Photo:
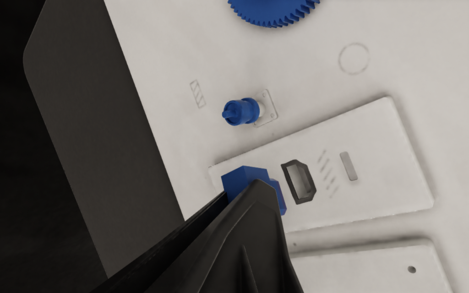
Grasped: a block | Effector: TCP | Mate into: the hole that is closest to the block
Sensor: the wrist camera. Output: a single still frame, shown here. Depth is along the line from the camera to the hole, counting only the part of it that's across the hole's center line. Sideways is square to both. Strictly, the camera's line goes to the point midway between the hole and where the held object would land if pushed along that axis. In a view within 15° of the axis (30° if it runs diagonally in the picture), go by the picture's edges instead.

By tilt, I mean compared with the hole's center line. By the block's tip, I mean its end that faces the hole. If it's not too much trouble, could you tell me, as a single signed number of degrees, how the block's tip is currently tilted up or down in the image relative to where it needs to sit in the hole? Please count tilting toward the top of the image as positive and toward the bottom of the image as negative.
-16°
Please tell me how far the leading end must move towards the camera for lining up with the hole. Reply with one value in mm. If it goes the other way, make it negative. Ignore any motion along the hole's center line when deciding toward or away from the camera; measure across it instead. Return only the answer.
-4.0
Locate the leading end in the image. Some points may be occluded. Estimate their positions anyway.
(275,197)
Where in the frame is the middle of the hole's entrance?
(299,181)
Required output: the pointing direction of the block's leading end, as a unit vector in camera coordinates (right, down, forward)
[0.62, 0.14, 0.77]
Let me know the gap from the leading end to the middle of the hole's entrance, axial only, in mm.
31.7 mm
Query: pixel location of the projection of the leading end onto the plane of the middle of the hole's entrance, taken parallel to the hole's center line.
(305,178)
